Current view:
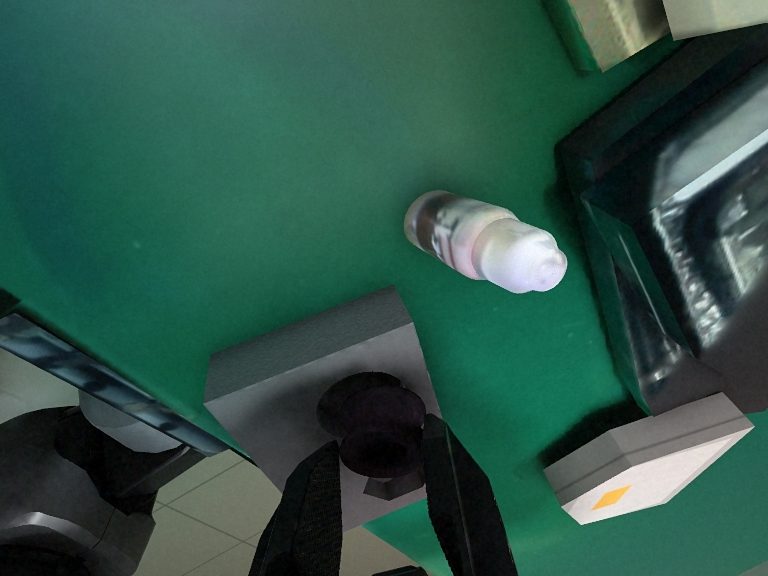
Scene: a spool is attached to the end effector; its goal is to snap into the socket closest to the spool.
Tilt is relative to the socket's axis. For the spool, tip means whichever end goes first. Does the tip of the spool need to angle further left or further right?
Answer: Further left

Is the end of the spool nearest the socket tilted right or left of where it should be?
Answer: right

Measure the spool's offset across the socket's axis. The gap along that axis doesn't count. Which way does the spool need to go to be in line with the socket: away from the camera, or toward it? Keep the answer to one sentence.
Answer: It needs to go toward the camera.

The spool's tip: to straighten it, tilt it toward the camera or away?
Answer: Away, by 2°.

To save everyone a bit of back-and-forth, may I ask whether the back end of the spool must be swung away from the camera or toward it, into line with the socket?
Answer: Toward

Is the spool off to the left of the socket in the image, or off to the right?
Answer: It's off to the right.

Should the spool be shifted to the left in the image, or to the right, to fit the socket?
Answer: It should be shifted to the left.

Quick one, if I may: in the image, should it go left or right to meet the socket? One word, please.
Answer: left
